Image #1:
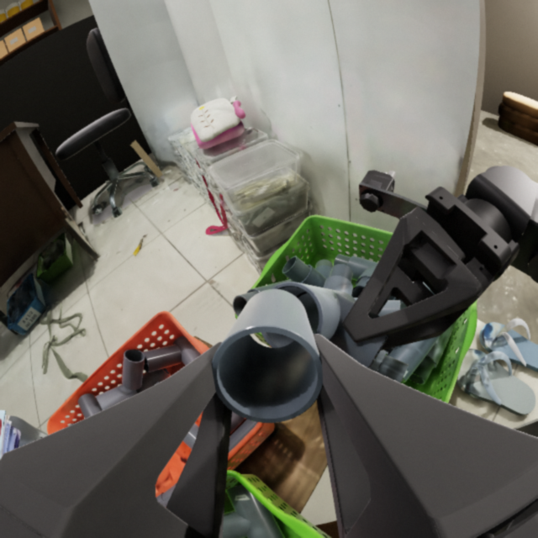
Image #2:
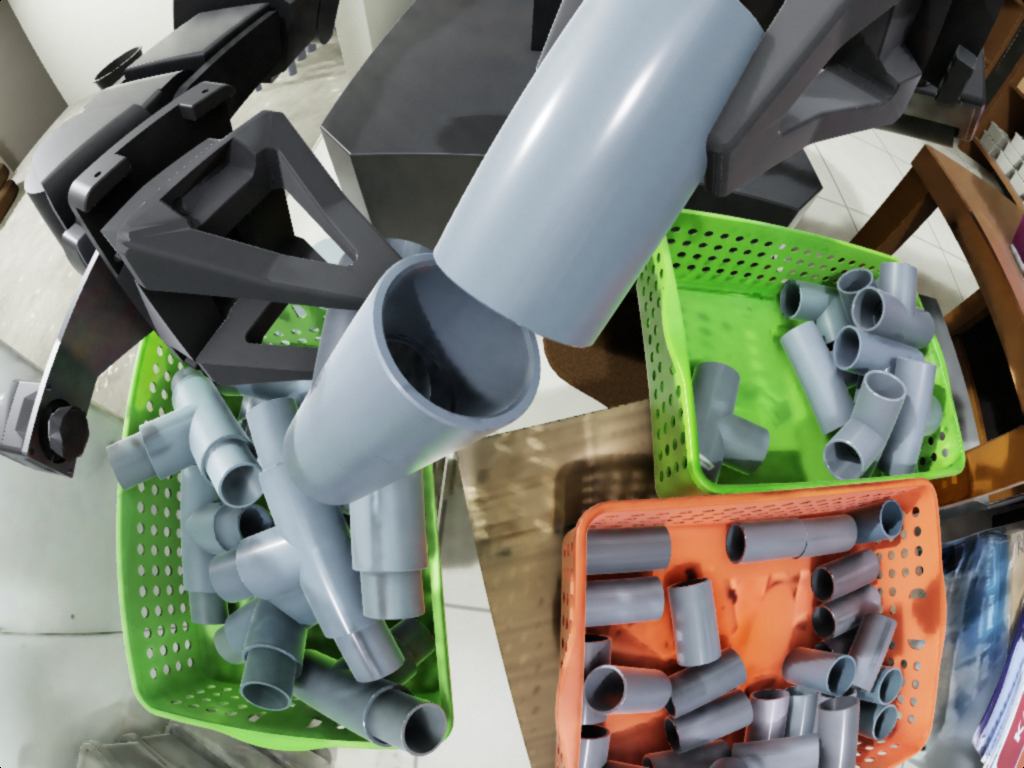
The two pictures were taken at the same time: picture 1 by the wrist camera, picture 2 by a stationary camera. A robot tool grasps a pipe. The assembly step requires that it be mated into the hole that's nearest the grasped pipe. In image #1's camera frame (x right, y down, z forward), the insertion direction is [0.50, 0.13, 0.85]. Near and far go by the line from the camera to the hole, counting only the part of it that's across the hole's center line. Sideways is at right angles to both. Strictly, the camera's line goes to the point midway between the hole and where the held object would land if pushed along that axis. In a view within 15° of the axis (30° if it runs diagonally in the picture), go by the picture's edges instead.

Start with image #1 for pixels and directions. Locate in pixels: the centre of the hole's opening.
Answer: (288, 318)
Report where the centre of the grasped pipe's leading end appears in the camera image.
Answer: (274, 321)
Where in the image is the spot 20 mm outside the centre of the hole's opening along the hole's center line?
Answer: (269, 319)
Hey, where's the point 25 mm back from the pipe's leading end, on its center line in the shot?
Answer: (272, 339)
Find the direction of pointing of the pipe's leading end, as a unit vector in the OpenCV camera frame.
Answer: [0.06, -0.09, 0.99]
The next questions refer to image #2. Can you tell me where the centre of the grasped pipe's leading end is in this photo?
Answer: (515, 293)
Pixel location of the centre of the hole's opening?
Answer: (464, 333)
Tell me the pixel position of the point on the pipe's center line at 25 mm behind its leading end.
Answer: (594, 164)
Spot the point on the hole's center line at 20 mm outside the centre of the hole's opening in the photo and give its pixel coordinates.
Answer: (530, 277)
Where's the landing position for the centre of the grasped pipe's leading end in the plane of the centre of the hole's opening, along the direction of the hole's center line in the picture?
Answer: (468, 333)
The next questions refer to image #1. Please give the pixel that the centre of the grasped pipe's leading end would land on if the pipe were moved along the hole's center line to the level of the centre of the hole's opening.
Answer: (288, 319)
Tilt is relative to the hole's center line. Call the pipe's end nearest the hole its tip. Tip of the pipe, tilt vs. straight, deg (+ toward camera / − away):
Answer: -25.7°
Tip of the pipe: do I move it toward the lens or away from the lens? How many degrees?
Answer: Toward the lens, 25.7°
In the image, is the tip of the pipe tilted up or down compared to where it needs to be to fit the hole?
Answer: up
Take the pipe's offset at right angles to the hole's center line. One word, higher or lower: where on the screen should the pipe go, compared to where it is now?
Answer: higher
